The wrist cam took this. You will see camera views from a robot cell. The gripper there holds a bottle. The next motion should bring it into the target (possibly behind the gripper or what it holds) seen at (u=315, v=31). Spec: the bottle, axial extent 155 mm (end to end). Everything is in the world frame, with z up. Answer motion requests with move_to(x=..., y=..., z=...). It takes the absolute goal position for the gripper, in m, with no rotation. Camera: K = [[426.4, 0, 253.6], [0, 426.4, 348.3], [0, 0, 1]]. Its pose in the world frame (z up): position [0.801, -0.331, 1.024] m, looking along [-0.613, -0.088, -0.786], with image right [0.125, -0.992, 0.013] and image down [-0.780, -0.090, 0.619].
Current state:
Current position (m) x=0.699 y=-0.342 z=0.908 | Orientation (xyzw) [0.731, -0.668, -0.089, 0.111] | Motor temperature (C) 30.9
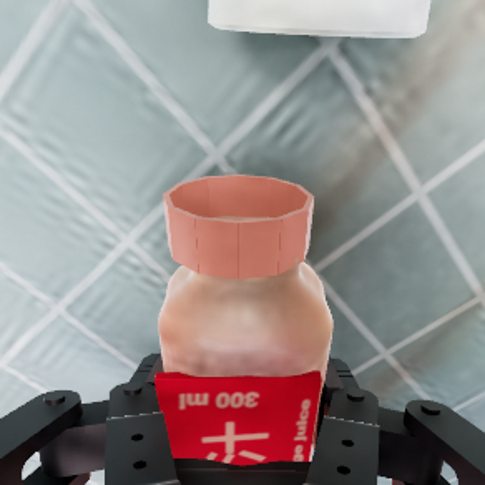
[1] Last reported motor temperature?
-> 30.9 C

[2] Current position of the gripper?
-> x=0.699 y=-0.342 z=0.908
